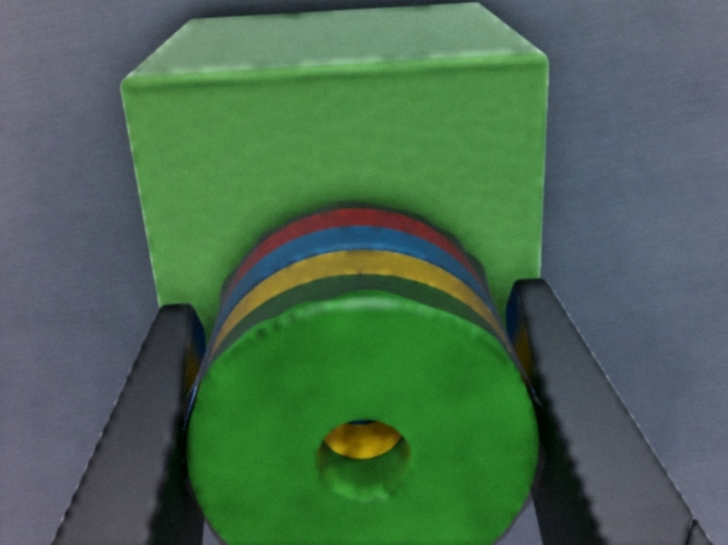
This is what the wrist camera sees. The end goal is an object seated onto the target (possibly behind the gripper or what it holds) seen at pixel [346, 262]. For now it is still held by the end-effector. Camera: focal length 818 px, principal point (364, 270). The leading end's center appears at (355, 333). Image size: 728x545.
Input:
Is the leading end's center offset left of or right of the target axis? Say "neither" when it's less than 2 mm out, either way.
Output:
neither
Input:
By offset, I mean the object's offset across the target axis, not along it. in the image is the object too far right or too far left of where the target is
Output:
too far right
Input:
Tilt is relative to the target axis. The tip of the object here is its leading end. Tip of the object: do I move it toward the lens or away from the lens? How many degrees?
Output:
Toward the lens, 2°
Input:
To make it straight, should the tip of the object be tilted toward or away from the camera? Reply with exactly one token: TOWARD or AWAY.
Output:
TOWARD
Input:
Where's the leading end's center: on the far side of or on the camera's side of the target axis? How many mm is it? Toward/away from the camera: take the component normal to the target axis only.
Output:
Far side, 10.2 mm
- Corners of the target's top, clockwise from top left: (110, 84), (549, 51), (539, 407), (180, 435)
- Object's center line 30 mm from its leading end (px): (361, 446)
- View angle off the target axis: 24 degrees
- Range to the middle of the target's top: 12.8 cm
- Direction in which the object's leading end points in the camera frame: [-0.03, -0.39, 0.92]
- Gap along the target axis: 4.4 mm
